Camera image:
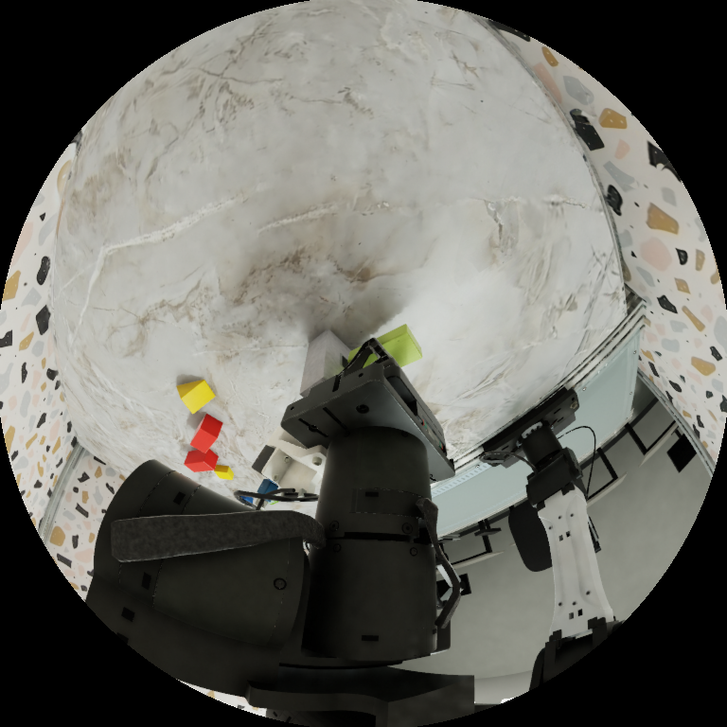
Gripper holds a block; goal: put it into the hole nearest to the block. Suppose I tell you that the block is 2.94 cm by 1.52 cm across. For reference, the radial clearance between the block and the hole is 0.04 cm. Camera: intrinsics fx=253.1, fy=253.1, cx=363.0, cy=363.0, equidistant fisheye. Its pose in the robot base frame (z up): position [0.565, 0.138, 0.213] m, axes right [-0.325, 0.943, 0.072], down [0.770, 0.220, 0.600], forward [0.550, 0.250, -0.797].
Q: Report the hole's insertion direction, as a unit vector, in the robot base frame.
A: [0.84, -0.54, 0.00]
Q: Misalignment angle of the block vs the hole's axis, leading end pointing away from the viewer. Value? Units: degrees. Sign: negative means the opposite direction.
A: 5
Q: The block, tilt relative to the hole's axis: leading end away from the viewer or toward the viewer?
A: away
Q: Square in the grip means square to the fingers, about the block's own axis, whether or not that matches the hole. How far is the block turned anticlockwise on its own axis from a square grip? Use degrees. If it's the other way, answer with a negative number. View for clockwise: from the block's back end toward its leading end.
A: 0
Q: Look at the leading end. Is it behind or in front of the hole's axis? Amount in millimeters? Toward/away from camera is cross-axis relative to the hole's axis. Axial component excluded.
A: Can't tell exactly from this view: somewhere between 5.0 mm in front and 5.0 mm behind. A closer look or another angle would help.
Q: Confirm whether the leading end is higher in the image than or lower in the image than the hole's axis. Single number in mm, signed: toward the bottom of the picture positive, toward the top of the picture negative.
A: 0.1
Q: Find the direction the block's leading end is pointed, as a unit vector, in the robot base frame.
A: [0.79, -0.59, -0.14]
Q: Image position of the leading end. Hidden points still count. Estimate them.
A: (357, 367)
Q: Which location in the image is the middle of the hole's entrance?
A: (353, 370)
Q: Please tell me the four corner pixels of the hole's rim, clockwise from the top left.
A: (342, 355), (362, 374), (363, 385), (342, 365)
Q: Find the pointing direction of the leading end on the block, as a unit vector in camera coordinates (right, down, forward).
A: [-0.83, 0.39, 0.40]
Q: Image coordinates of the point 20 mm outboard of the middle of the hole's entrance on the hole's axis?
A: (370, 358)
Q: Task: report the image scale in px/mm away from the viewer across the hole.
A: 0.4
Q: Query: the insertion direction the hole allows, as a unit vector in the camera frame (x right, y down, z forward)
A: [-0.78, 0.53, 0.33]
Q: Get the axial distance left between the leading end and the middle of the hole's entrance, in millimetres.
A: 4.9
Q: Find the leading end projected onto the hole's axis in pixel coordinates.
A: (357, 367)
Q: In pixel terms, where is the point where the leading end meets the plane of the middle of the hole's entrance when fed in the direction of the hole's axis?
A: (353, 370)
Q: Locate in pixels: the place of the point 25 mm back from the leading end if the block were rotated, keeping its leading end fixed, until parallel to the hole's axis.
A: (379, 352)
